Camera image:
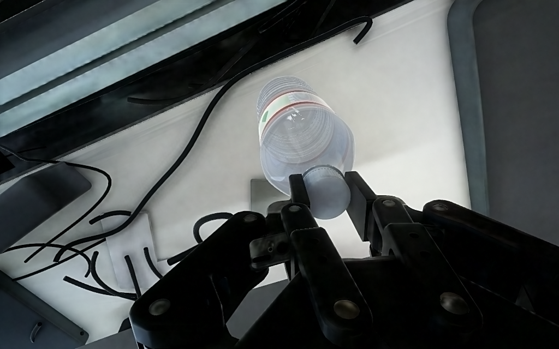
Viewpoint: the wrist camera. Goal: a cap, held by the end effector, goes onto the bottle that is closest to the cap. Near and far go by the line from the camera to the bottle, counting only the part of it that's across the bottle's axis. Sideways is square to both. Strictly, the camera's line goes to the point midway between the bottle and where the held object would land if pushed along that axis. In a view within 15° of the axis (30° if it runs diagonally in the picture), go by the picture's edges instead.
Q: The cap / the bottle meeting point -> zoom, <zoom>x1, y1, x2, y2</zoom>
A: <zoom>250, 110, 350, 210</zoom>
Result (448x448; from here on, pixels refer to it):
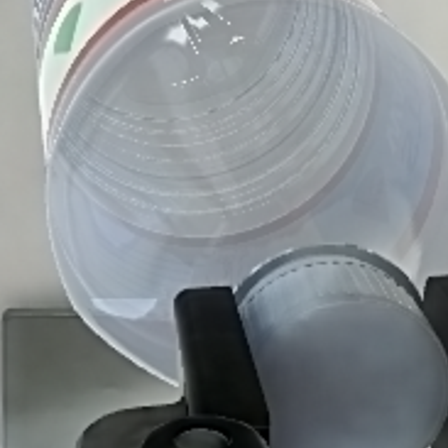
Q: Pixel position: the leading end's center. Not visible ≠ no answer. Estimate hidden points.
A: [321, 343]
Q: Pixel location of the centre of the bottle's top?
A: [304, 301]
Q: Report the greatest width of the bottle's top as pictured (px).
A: 181
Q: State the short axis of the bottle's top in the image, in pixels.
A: 155
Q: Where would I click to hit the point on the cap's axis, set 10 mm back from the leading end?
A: [335, 376]
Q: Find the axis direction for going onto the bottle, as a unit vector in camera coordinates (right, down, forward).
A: [-0.09, -0.44, 0.89]
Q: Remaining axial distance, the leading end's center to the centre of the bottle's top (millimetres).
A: 8.5 mm
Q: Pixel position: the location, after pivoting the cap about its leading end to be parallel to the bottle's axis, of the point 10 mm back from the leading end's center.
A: [338, 382]
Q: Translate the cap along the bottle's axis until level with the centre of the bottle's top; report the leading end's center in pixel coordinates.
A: [307, 312]
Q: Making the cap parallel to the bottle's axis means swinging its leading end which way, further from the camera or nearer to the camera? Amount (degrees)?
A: 6° nearer
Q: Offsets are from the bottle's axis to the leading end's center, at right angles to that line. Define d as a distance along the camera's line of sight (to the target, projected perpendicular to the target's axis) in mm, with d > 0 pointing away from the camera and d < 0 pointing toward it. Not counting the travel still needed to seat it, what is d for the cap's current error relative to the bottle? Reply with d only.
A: 1.7
